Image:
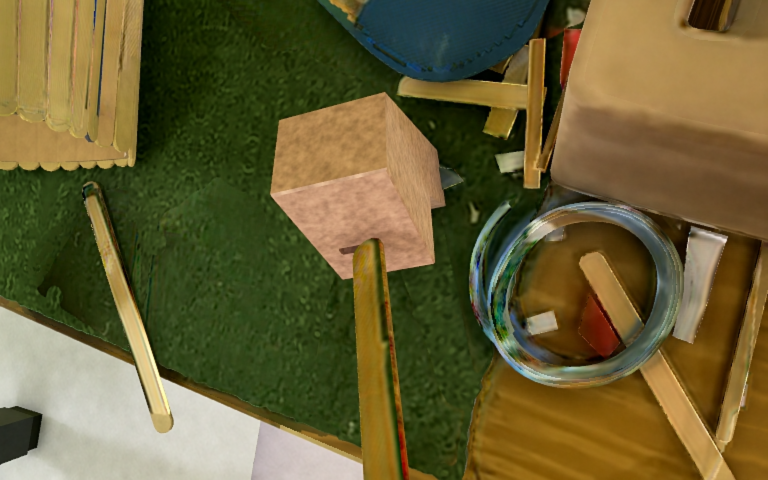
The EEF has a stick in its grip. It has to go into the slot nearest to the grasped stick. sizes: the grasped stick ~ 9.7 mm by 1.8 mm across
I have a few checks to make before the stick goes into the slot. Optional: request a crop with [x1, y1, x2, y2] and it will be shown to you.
[300, 180, 520, 400]
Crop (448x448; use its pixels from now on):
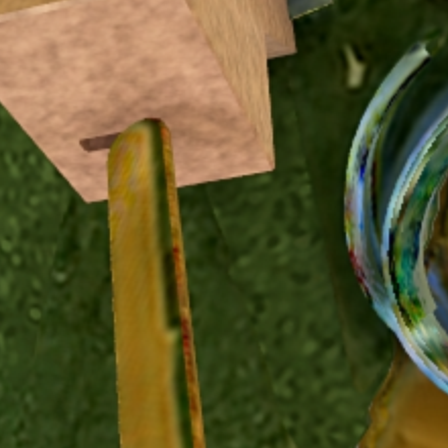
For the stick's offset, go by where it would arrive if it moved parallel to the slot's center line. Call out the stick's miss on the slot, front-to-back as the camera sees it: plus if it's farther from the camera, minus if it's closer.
-7.9 mm
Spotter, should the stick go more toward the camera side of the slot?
No
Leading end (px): [136, 125]
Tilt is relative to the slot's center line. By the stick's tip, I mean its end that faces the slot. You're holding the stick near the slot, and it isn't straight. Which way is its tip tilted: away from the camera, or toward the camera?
away
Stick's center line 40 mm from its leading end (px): [158, 396]
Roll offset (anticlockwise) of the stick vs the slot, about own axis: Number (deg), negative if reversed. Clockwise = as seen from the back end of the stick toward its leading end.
19
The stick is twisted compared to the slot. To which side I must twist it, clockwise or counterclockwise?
Clockwise
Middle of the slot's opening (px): [120, 139]
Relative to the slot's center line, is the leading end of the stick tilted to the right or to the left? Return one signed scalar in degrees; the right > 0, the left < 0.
-3
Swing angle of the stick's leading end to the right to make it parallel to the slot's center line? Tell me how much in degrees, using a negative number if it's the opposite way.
3
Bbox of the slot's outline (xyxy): [78, 127, 161, 151]
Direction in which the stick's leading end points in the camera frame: [-0.08, -0.70, 0.71]
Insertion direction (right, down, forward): [-0.02, -0.85, 0.53]
